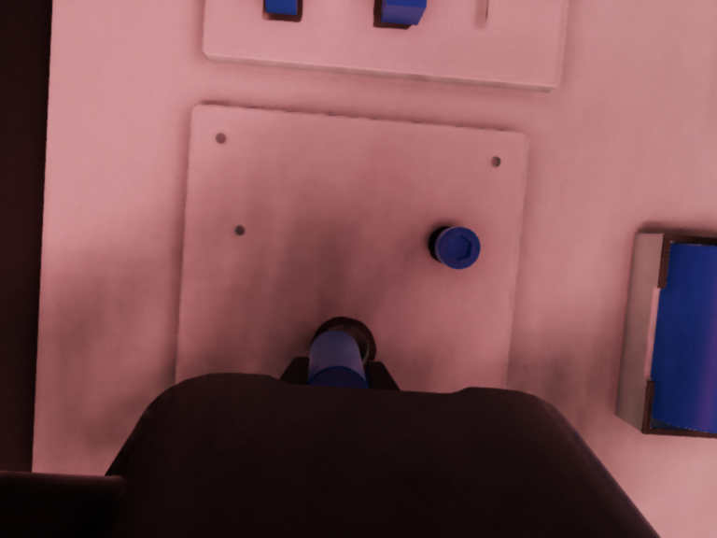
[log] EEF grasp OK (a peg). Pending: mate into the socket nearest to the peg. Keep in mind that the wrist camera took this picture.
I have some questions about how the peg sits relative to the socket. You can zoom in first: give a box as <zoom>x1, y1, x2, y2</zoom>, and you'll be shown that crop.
<zoom>280, 290, 410, 420</zoom>
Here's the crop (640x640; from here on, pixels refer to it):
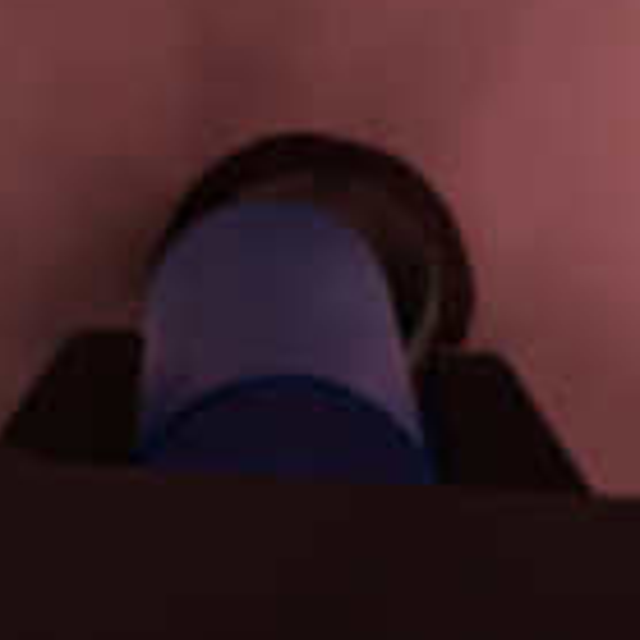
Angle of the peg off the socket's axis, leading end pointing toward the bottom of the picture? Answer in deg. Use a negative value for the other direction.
-1
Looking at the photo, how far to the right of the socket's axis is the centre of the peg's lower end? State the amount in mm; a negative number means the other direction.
-3.1
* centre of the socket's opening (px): (313, 295)
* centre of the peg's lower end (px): (268, 313)
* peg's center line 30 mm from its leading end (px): (274, 429)
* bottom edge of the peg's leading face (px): (269, 432)
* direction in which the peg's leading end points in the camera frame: [-0.05, -0.09, 1.00]
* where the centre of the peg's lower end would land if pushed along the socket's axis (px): (267, 295)
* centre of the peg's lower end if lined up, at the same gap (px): (316, 313)
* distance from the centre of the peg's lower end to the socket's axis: 3.1 mm
